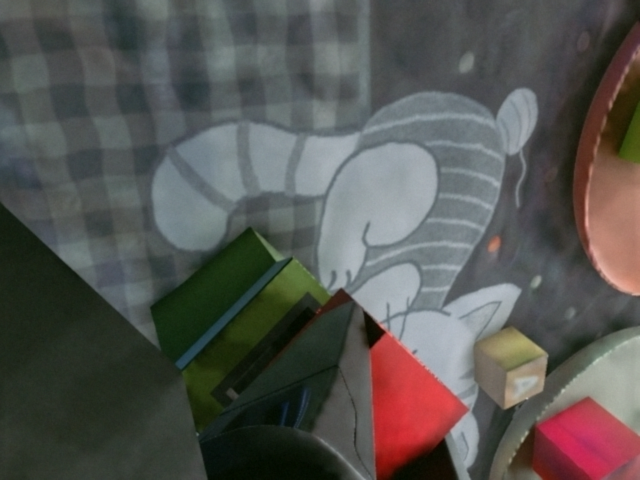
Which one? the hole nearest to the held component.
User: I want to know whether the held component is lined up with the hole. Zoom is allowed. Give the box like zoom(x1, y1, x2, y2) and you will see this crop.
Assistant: zoom(140, 150, 470, 480)
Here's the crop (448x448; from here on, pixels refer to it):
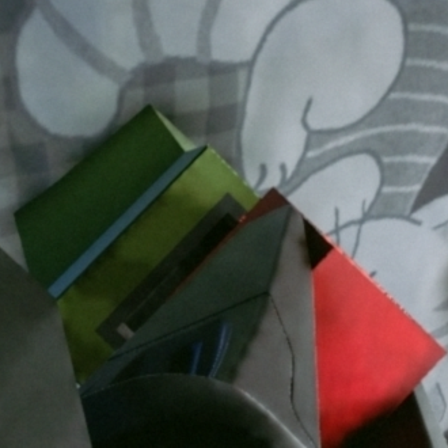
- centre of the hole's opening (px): (228, 323)
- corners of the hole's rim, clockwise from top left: (228, 211), (334, 318), (229, 438), (116, 329)
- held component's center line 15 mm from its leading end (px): (297, 325)
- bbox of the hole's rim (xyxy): [116, 211, 334, 438]
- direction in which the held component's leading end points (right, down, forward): [-0.28, -0.23, 0.93]
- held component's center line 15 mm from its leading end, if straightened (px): (291, 300)
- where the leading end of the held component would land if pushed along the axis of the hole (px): (259, 280)
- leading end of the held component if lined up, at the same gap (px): (238, 333)
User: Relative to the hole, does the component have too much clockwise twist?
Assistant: No.
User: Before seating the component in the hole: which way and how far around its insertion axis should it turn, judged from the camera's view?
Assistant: clockwise 4°
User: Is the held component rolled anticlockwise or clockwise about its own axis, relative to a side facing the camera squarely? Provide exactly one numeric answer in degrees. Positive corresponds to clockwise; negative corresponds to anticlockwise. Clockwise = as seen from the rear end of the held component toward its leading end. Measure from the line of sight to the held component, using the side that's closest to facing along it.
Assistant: -13
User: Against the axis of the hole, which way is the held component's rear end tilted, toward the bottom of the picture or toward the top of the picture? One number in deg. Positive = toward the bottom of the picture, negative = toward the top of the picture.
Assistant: 18
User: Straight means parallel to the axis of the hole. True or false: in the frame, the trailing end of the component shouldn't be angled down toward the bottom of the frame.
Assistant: True
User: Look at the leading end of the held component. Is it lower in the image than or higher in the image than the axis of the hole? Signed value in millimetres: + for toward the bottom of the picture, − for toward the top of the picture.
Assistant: -8.6
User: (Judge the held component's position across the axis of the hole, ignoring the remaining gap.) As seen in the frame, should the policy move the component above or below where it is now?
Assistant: Below
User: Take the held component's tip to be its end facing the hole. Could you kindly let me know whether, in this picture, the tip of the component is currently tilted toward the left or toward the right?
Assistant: The tip is tilted toward the left.
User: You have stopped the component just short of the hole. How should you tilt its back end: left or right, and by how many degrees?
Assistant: Left, 5°
